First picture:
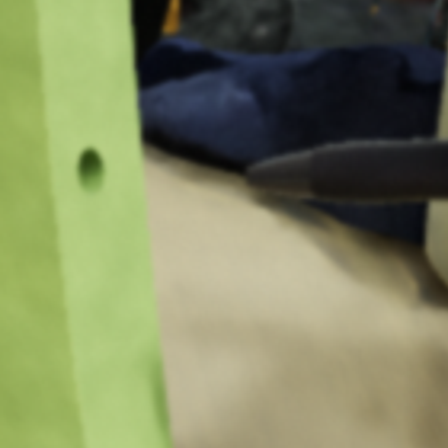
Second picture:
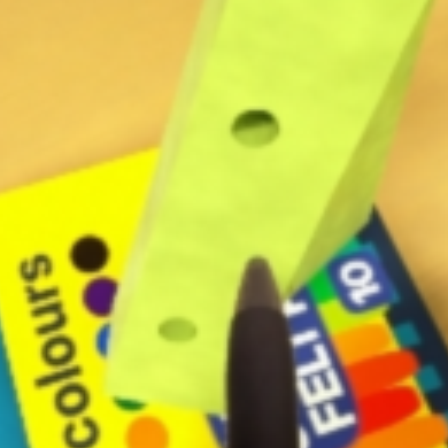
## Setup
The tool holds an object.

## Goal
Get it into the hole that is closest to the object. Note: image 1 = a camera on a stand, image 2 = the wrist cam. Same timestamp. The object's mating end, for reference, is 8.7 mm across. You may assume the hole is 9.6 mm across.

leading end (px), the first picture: (248, 177)
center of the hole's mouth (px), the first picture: (91, 171)
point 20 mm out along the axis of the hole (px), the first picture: (178, 166)
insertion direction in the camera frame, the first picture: [-0.95, -0.02, 0.32]
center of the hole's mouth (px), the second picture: (255, 128)
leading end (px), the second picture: (257, 263)
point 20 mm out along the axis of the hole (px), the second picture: (257, 196)
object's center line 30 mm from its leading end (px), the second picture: (261, 409)
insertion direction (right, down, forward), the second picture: [0.02, -0.68, 0.73]
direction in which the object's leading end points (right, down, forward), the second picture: [0.02, -0.68, 0.74]
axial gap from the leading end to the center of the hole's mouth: 34.1 mm
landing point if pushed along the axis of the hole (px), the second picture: (254, 140)
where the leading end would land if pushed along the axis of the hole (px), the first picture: (94, 185)
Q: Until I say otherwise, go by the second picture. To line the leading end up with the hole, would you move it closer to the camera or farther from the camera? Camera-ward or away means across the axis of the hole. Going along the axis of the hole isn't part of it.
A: closer
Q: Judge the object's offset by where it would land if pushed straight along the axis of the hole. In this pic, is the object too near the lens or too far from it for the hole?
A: Too far
